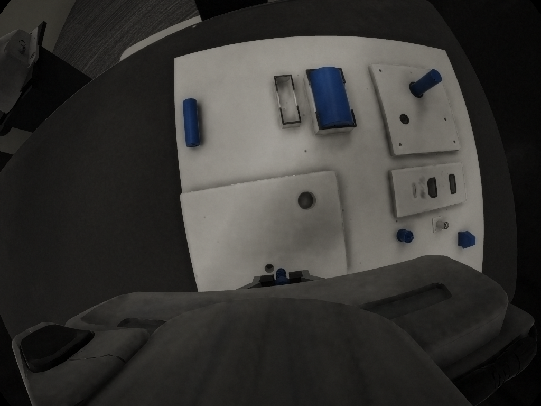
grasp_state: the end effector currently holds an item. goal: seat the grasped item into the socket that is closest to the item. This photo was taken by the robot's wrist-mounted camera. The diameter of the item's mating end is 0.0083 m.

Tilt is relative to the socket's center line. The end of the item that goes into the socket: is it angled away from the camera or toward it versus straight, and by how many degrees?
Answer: Toward the camera, 6.2°
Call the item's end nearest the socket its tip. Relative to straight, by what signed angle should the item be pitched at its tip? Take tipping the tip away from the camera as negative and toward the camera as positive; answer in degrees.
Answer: -6.2°
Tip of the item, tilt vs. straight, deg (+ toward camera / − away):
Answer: 6.2°
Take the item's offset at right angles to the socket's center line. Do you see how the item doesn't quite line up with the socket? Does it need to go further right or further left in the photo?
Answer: It needs to go further left.
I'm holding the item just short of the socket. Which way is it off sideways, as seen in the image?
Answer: Right.
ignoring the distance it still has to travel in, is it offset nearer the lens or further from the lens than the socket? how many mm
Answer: nearer the lens, 3.8 mm
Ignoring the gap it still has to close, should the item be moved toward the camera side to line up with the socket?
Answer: No
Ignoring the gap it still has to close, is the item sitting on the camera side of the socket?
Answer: Yes
